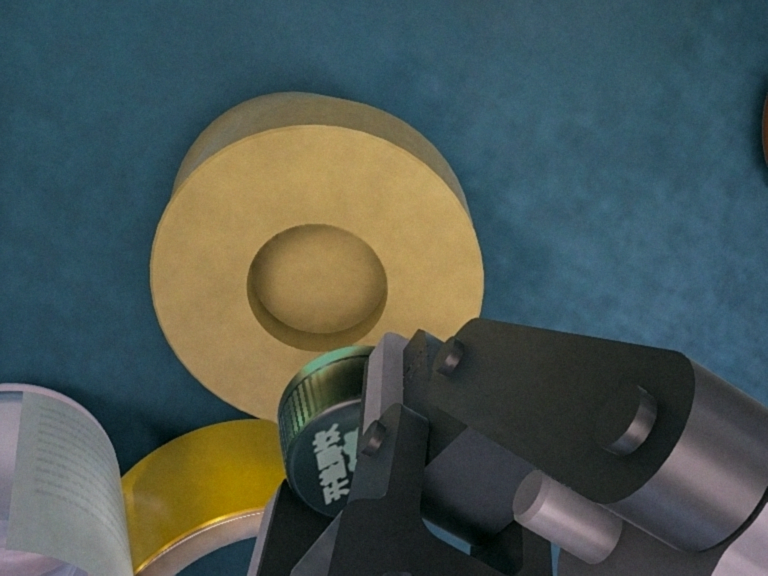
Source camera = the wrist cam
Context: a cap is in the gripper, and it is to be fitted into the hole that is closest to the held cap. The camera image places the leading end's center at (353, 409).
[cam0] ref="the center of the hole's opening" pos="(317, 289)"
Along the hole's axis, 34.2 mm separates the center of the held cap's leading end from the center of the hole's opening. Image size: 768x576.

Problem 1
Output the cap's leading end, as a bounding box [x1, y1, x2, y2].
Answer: [277, 344, 428, 469]

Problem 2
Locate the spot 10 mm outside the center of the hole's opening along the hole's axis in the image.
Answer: (314, 308)

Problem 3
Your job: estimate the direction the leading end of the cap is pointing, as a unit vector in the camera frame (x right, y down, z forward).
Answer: [-0.22, -0.48, 0.85]

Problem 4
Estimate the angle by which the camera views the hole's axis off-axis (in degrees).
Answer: 25°

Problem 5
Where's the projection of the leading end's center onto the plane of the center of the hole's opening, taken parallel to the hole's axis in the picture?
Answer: (357, 330)

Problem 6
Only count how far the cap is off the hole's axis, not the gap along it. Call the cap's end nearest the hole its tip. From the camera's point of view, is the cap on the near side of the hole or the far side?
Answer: The far side.

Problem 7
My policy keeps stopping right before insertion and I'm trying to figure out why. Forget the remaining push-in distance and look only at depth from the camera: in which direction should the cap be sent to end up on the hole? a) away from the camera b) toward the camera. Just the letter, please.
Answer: b

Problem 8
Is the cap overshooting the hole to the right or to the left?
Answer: right

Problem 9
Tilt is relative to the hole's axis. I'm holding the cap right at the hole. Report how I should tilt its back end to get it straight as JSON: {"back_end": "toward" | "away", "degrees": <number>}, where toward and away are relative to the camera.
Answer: {"back_end": "toward", "degrees": 3}

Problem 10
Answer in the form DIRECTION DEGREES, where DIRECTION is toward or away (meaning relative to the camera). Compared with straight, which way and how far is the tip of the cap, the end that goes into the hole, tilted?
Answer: toward 3

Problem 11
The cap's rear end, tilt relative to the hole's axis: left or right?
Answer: right

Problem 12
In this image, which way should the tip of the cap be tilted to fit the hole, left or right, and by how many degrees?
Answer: Right, 12 degrees
